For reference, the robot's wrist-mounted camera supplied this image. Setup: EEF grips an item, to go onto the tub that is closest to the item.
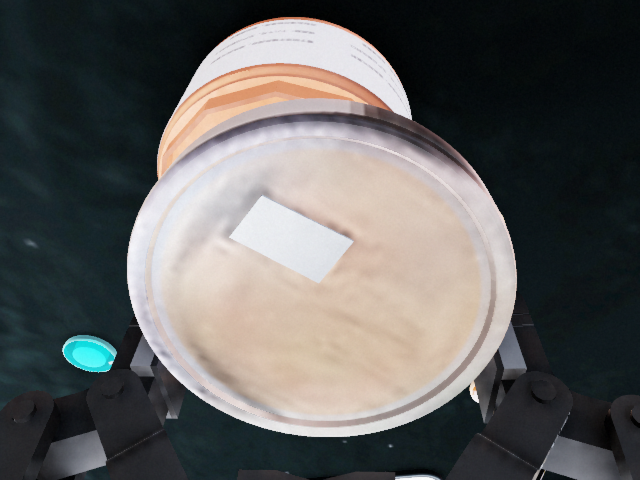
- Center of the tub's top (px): (285, 212)
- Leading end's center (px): (320, 278)
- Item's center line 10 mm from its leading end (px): (318, 302)
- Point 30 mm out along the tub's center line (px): (275, 281)
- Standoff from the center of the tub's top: 38.4 mm
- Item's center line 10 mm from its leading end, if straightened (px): (318, 309)
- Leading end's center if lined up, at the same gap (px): (271, 305)
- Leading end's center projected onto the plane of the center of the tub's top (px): (326, 186)
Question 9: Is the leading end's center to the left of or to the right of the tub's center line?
Right
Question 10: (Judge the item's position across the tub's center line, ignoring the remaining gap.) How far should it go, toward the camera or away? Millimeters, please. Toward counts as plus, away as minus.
-11.4 mm
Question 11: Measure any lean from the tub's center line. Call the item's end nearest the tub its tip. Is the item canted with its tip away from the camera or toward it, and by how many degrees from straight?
Tip away from the camera, 11°
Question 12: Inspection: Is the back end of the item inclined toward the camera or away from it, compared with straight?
The back end is inclined 11° toward the camera.
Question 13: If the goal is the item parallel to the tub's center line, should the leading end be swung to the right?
No
